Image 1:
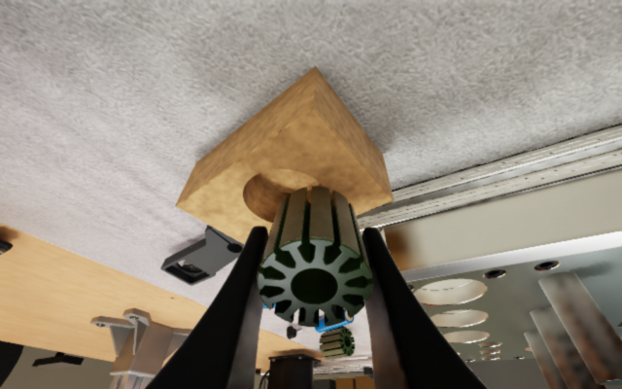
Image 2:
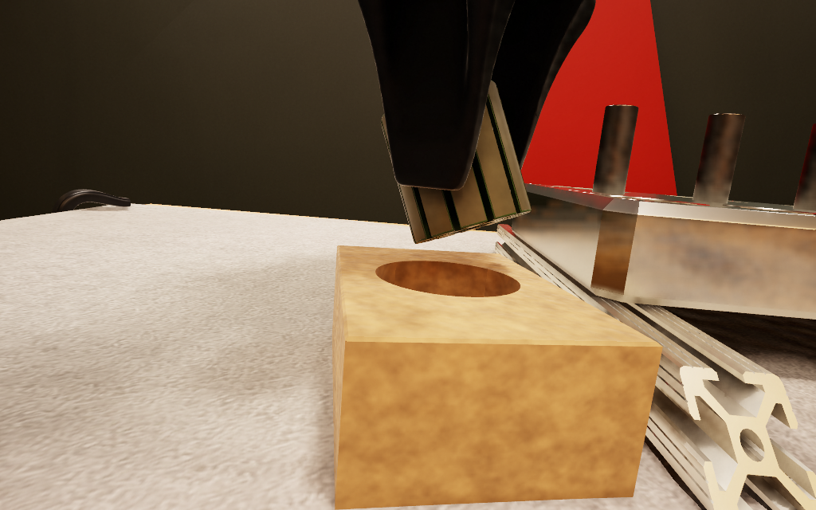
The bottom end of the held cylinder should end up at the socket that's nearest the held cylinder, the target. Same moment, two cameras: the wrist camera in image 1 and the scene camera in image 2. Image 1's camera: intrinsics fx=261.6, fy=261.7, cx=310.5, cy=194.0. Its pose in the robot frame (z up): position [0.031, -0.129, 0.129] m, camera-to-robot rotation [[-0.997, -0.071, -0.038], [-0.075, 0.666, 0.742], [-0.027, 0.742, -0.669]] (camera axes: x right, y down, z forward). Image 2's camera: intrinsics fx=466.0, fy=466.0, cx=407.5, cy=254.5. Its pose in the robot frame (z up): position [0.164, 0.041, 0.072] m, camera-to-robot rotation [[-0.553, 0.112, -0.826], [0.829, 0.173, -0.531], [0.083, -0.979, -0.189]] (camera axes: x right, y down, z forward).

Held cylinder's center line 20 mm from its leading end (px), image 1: (315, 247)
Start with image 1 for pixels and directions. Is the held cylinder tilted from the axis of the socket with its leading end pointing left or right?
Right
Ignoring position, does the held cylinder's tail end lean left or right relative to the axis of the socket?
Left
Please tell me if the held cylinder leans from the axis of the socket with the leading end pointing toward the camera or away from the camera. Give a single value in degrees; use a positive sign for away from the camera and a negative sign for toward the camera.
+23
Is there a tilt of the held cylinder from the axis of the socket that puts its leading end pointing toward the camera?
No
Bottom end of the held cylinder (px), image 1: (315, 223)
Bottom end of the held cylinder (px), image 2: (472, 228)
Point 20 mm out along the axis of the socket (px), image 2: (453, 212)
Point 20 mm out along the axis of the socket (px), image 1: (281, 232)
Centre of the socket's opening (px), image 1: (285, 200)
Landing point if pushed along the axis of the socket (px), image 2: (467, 268)
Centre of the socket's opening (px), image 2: (447, 276)
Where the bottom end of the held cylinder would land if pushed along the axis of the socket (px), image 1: (315, 201)
